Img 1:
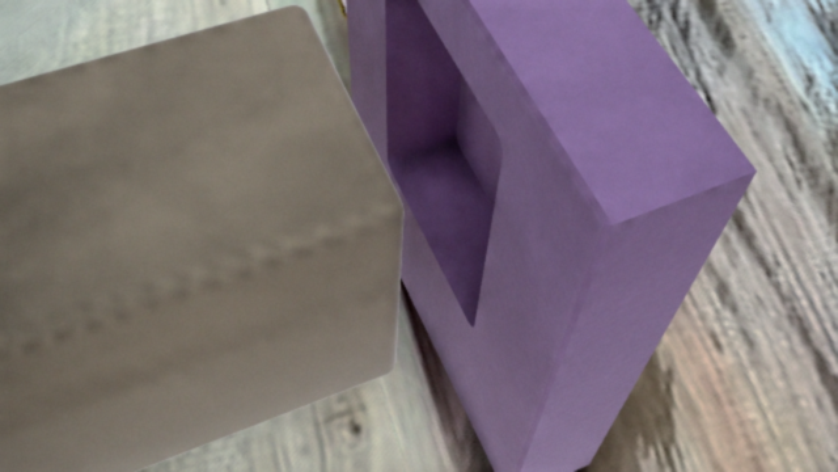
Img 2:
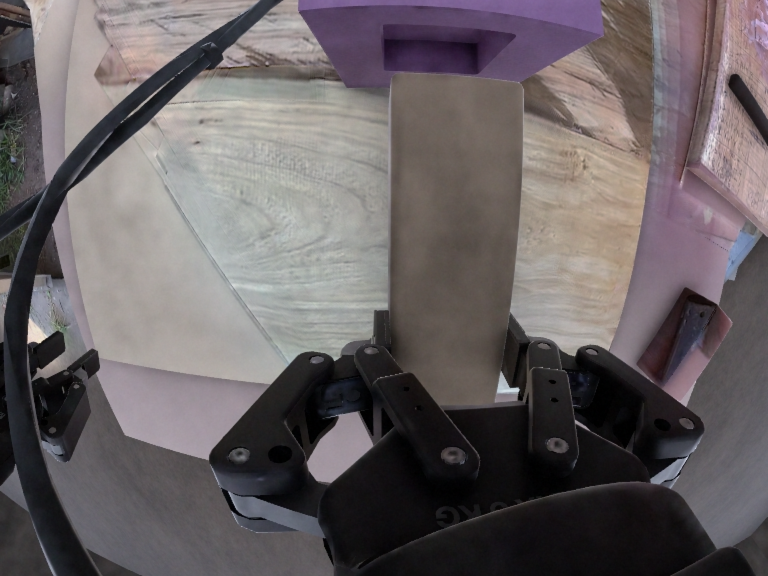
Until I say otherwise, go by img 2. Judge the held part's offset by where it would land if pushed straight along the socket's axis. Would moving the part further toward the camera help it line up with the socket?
Yes
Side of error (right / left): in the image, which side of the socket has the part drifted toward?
Right
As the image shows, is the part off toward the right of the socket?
Yes
